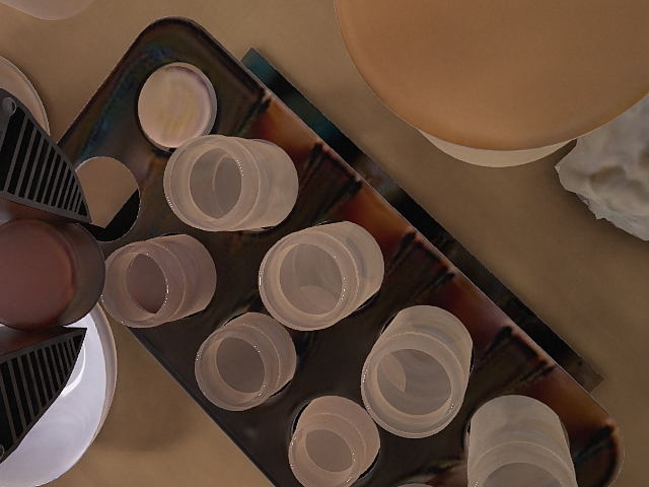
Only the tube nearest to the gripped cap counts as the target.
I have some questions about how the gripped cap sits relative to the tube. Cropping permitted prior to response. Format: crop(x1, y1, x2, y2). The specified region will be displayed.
crop(0, 160, 250, 410)
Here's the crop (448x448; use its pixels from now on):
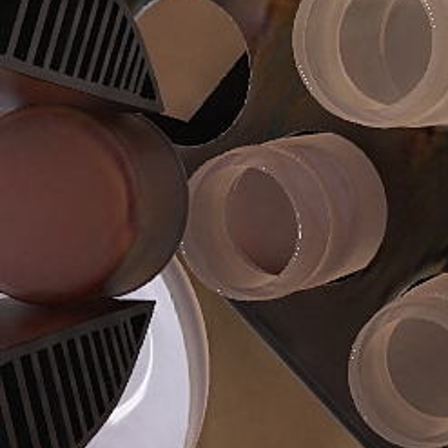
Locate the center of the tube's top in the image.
(239, 227)
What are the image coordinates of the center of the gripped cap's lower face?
(98, 201)
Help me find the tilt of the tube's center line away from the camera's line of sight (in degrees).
32.2°
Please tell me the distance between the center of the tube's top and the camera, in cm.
20.7 cm
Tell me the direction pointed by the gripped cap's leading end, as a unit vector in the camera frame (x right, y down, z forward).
[0.12, 0.02, 0.99]
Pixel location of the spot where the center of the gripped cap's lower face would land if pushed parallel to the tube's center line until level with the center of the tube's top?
(174, 188)
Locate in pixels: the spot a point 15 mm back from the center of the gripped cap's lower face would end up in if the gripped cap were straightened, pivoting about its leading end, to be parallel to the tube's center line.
(30, 213)
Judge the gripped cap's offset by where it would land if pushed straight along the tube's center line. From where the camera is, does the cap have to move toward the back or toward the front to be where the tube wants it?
front
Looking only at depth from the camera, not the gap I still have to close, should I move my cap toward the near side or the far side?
Toward the near side.
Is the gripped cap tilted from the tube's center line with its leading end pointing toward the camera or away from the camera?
away
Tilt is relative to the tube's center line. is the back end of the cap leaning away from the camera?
no
